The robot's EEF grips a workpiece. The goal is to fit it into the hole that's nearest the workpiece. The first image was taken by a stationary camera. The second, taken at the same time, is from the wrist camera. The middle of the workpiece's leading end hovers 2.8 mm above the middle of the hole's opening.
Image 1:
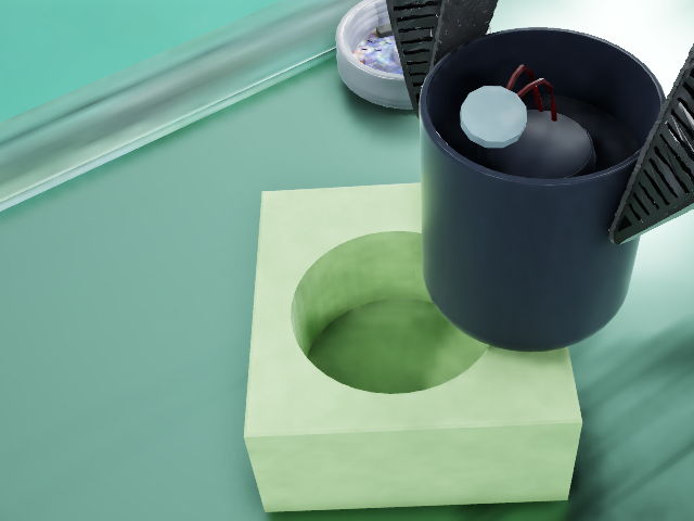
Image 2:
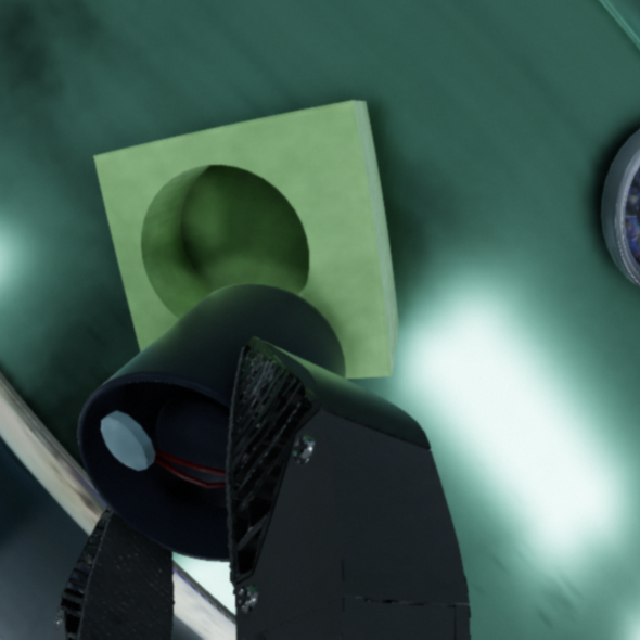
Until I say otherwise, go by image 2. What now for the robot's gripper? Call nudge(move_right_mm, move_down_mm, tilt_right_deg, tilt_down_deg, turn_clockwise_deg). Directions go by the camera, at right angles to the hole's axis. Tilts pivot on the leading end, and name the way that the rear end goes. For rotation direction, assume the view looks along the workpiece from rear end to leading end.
nudge(-17.5, -37.6, 0, 0, 0)
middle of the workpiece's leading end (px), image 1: (524, 272)
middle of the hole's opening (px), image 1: (394, 306)
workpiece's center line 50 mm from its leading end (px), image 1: (536, 152)
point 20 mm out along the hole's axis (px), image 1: (391, 263)
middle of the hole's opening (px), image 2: (220, 255)
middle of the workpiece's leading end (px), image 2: (261, 362)
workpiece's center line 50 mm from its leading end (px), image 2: (207, 440)
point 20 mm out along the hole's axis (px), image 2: (197, 272)
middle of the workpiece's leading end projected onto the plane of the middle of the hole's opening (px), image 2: (263, 358)
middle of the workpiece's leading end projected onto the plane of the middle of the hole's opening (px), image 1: (523, 278)
